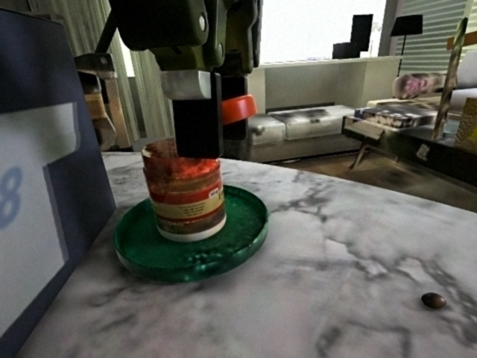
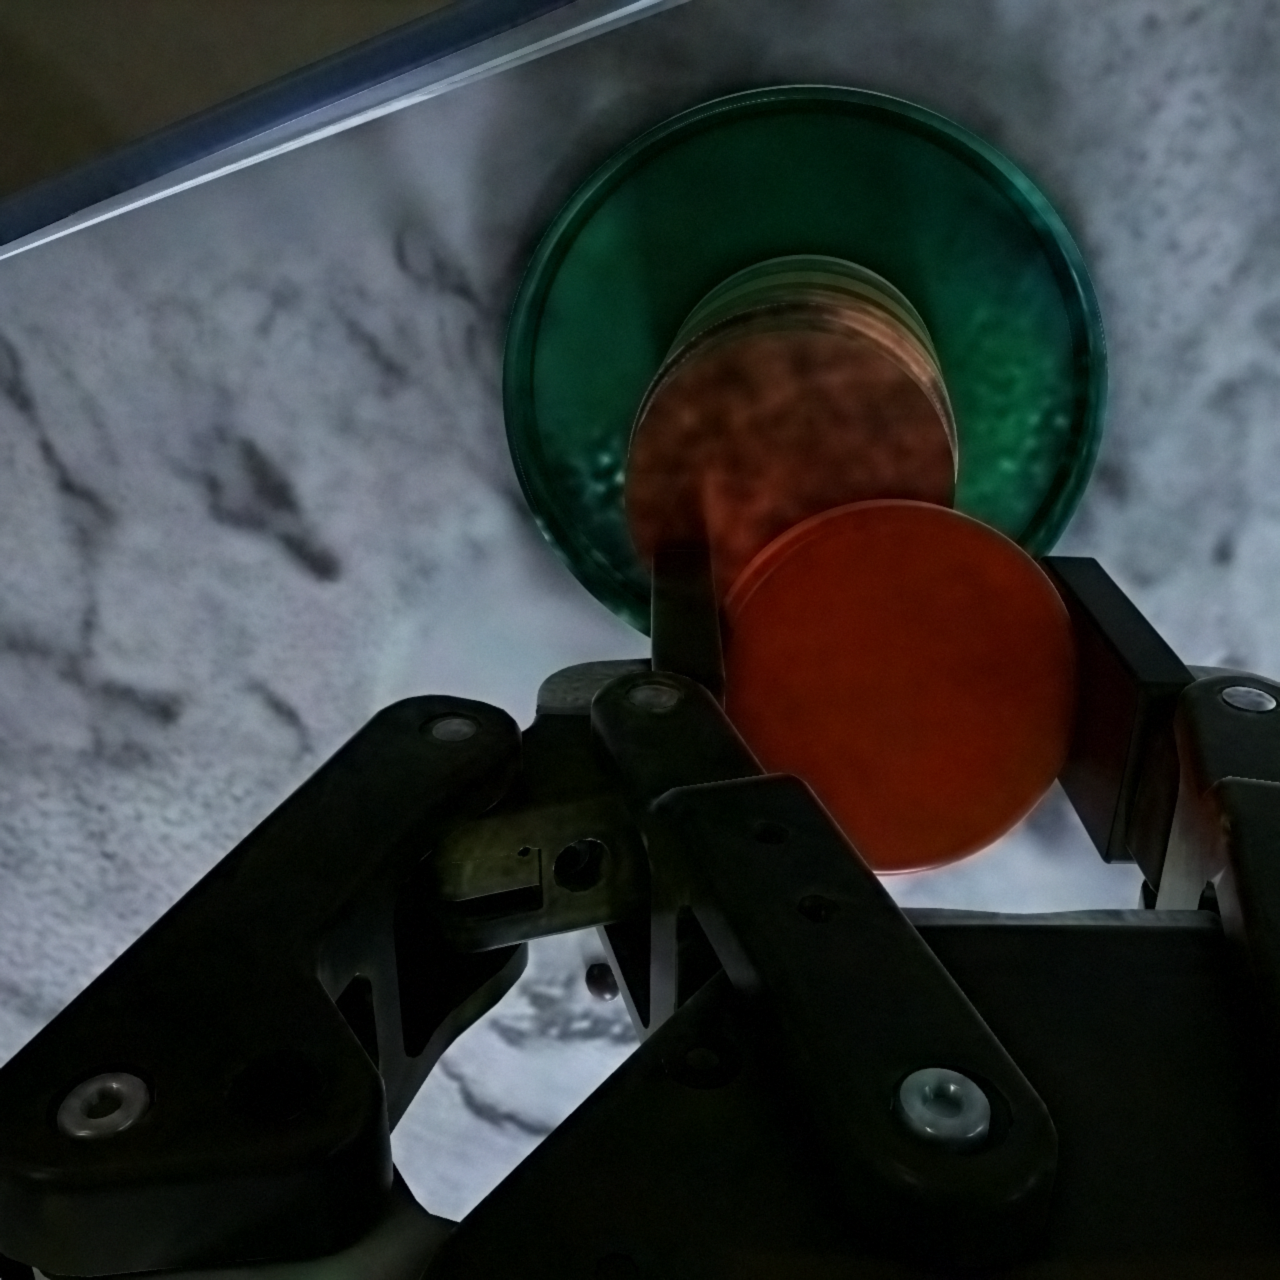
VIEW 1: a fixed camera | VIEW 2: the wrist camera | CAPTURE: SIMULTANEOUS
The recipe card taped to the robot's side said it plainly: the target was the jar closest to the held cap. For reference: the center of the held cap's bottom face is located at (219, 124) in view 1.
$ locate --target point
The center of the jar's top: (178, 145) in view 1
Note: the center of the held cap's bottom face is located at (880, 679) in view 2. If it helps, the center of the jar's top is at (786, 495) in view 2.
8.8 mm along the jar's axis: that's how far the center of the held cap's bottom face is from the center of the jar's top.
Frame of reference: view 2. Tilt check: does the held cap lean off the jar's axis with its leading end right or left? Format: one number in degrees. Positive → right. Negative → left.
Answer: -7
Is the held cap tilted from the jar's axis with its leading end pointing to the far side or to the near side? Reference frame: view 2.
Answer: far side
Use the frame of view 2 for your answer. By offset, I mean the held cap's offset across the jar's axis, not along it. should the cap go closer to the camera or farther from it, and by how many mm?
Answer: closer to the camera, 21.1 mm
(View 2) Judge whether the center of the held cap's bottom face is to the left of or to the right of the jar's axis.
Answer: right
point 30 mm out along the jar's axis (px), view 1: (169, 86)
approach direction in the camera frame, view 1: [0.05, 0.91, 0.41]
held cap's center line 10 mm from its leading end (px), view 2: (896, 699)
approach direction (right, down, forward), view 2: [0.10, -0.43, 0.90]
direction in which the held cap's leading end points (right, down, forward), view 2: [0.01, -0.19, 0.98]
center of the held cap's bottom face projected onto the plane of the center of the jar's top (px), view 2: (876, 647)
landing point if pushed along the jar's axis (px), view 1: (220, 140)
